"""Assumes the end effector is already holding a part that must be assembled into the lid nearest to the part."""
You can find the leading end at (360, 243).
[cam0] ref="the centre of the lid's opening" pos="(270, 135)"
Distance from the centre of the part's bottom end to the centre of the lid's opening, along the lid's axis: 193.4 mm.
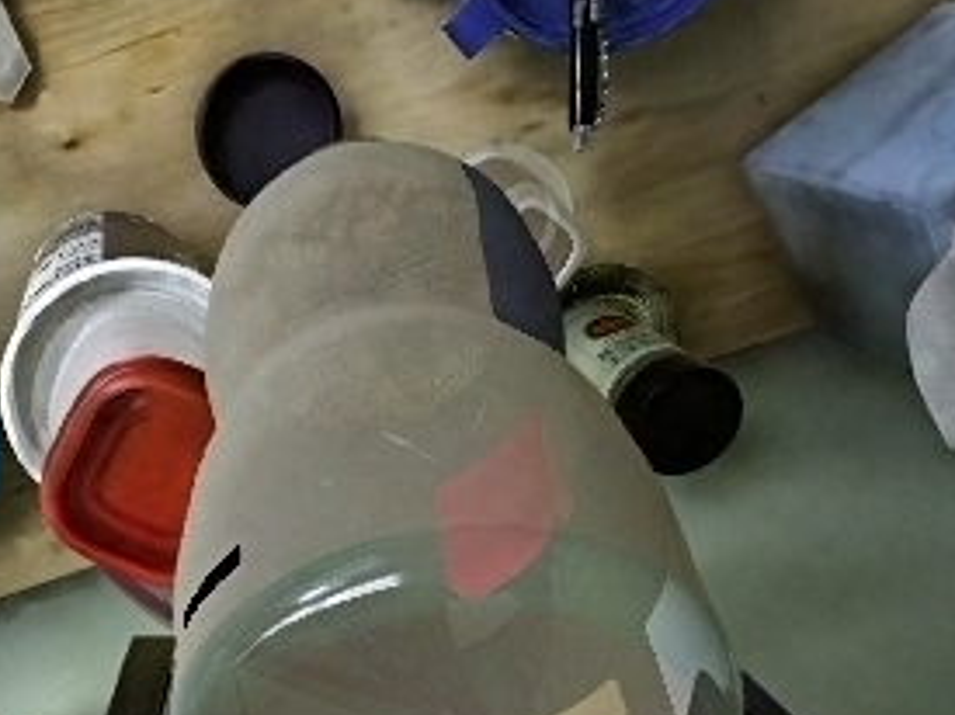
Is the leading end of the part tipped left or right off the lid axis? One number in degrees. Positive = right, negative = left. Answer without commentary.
+8.1

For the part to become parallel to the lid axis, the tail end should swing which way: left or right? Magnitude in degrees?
8.1° right

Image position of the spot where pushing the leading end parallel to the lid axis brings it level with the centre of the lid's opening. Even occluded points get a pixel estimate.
(265, 149)

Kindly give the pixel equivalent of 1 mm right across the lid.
2.3

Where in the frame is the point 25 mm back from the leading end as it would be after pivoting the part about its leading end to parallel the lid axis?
(381, 263)

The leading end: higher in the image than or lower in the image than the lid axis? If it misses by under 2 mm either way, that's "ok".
lower

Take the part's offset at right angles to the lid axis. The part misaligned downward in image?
Yes

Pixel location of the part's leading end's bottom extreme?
(354, 336)

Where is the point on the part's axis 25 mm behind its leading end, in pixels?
(366, 282)

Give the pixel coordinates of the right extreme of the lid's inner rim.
(338, 134)

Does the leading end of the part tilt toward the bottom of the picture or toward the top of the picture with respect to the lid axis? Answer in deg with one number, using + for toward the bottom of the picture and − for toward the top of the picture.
-10.9

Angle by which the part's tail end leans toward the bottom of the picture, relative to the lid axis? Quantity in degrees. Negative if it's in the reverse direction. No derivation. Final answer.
+10.9

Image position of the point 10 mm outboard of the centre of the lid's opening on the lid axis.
(274, 138)

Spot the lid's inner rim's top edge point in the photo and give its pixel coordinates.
(270, 57)

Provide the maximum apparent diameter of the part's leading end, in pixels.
207

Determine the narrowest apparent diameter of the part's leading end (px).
194
